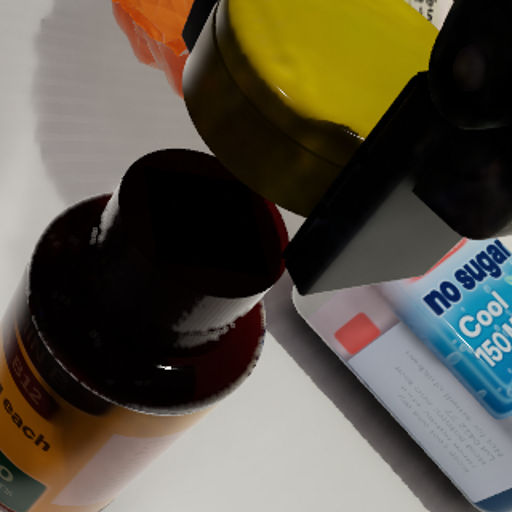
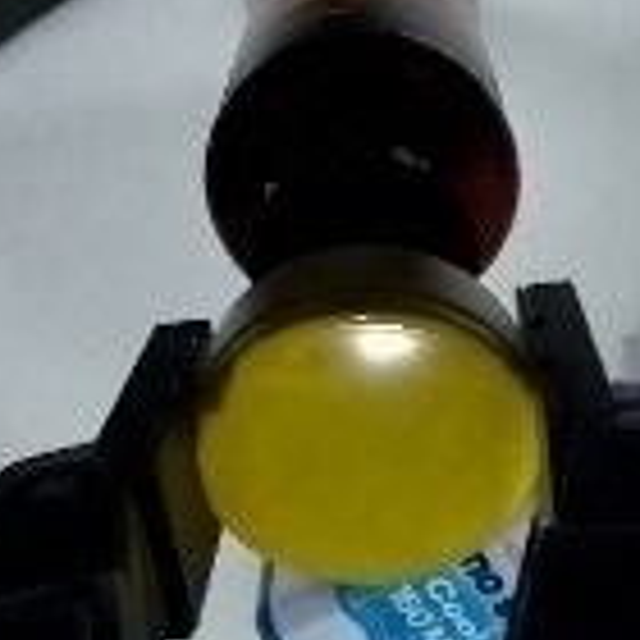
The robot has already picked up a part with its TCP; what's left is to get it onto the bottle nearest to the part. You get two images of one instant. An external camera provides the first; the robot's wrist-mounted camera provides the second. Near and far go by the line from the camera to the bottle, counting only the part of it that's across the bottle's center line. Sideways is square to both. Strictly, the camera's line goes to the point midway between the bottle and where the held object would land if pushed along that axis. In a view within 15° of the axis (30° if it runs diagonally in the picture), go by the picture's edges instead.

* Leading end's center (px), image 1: (301, 121)
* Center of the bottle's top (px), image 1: (205, 219)
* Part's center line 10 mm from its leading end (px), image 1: (340, 72)
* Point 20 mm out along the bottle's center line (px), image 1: (262, 142)
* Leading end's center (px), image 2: (368, 387)
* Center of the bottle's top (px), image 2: (363, 262)
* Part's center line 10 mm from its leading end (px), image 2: (368, 436)
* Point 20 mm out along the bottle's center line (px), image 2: (363, 337)
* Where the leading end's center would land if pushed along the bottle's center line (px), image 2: (368, 289)
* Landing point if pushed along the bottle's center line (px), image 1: (226, 218)
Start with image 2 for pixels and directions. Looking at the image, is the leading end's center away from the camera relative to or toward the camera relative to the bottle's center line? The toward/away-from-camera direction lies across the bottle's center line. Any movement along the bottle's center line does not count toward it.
Away
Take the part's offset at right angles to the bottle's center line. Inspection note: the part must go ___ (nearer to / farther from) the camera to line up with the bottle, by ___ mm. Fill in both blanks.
Nearer to, 4.3 mm
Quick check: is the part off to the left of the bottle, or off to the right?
It's off to the right.
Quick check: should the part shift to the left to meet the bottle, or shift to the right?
It should shift to the left.
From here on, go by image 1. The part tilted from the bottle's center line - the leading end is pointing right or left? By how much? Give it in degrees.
Left, 1°
